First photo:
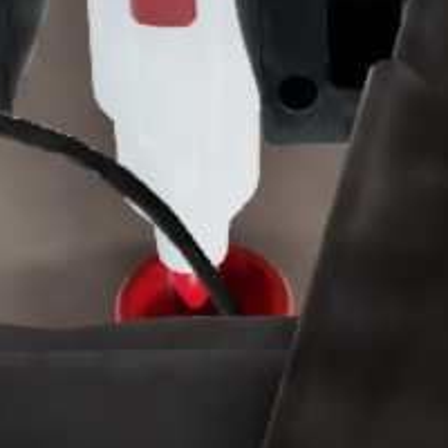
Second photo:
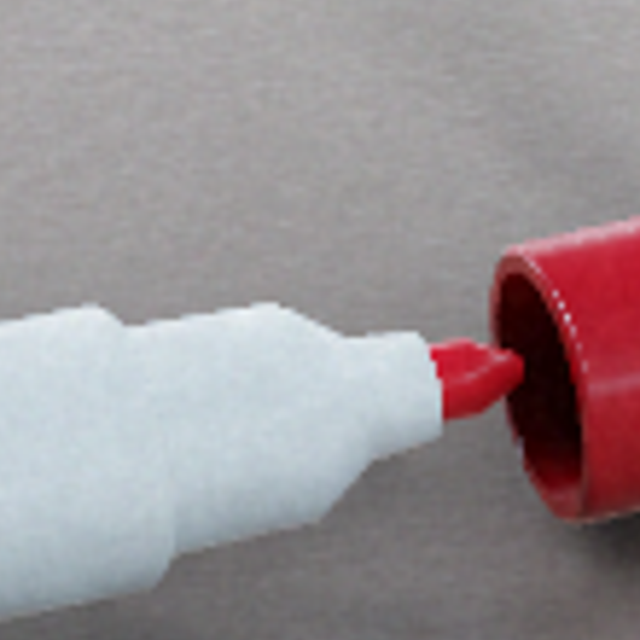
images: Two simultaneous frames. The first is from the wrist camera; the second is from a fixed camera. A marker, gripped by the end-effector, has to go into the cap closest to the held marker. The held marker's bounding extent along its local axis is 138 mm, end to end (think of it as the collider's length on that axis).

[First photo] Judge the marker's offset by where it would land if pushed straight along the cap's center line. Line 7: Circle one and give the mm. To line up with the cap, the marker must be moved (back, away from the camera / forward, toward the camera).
Back, away from the camera, 1.8 mm
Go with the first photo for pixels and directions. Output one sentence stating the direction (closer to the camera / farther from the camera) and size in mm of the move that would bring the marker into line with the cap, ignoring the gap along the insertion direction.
Move it 1.8 mm farther from the camera.
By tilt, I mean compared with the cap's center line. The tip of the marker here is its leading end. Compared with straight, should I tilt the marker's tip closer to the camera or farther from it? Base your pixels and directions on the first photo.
Closer to the camera.
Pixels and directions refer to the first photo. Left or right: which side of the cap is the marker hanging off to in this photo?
left
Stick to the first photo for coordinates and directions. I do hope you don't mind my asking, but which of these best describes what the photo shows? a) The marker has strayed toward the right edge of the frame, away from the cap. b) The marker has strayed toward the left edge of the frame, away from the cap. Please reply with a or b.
b
